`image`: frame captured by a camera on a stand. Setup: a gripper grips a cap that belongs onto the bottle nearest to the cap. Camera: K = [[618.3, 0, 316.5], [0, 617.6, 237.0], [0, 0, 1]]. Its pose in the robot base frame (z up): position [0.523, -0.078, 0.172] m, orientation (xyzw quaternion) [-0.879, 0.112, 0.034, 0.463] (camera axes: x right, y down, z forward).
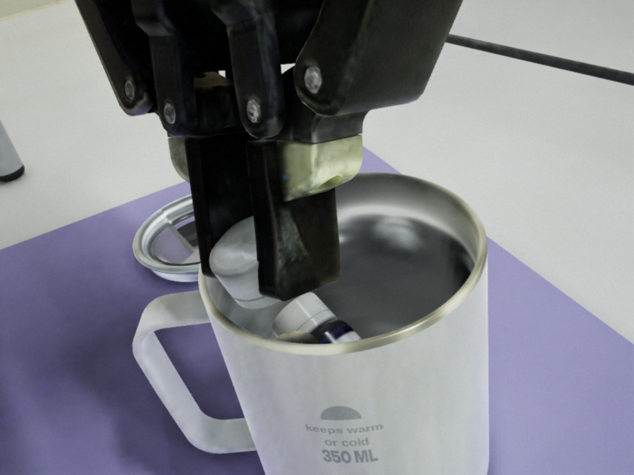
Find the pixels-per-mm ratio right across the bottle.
3.5
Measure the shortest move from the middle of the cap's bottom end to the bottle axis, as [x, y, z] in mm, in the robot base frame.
[0.7, -1.4, 0.0]
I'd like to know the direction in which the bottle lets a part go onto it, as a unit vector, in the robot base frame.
[0.00, 0.00, -1.00]
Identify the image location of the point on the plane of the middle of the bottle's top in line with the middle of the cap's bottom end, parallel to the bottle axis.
(288, 348)
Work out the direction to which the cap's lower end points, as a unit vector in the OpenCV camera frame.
[0.44, 0.68, 0.58]
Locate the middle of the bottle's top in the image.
(292, 351)
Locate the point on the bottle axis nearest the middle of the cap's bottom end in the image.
(273, 279)
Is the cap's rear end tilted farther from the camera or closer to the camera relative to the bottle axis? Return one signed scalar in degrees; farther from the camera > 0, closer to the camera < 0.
-1
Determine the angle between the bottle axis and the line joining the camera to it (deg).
46
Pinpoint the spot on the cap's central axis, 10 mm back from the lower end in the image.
(250, 251)
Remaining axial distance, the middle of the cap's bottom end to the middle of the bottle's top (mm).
26 mm
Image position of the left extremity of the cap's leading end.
(234, 296)
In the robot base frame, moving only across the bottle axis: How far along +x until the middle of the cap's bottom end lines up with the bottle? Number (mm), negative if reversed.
1
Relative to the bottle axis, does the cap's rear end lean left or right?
left
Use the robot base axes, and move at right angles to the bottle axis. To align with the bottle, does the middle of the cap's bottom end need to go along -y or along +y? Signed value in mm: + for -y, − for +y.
1
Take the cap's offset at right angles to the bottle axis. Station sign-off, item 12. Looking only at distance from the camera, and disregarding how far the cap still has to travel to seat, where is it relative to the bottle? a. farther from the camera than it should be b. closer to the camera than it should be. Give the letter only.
a
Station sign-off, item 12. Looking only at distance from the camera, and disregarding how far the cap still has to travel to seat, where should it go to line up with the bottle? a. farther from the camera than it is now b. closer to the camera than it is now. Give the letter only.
b
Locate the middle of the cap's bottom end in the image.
(269, 277)
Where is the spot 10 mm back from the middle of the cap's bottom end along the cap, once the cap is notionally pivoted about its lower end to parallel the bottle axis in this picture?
(261, 247)
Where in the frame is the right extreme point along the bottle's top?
(319, 343)
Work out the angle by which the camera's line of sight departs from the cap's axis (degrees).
54
